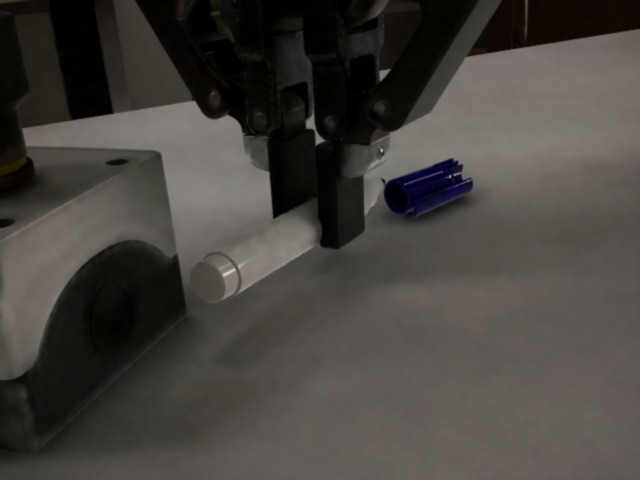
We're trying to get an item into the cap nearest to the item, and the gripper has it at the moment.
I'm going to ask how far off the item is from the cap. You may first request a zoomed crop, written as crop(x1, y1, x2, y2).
crop(310, 110, 440, 240)
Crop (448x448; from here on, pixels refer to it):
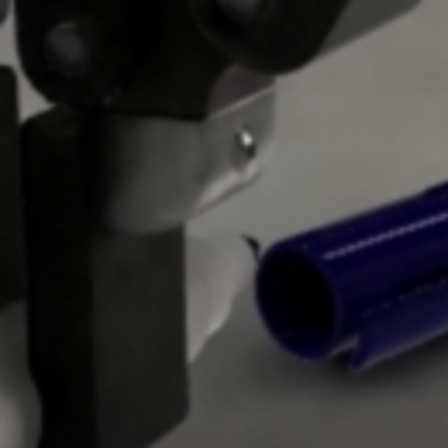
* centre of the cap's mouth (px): (296, 301)
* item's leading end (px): (254, 245)
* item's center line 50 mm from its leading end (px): (57, 359)
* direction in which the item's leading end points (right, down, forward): [0.48, -0.30, 0.82]
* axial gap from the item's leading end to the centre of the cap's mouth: 6.1 mm
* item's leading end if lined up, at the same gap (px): (261, 314)
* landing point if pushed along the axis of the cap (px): (290, 233)

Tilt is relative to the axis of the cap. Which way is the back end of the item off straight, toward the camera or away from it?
Toward the camera, by 20.7°.

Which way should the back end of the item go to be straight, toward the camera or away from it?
Away from the camera, by 20.7°.

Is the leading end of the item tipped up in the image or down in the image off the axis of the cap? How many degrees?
up, 5.3°

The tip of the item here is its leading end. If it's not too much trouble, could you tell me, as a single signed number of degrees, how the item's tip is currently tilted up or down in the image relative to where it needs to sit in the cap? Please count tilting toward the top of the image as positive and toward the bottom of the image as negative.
+5.3°

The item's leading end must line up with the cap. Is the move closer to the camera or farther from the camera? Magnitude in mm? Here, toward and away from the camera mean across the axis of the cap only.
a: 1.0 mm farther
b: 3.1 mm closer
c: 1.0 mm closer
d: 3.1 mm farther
d

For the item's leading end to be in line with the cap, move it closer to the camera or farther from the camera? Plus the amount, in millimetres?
farther, 3.1 mm
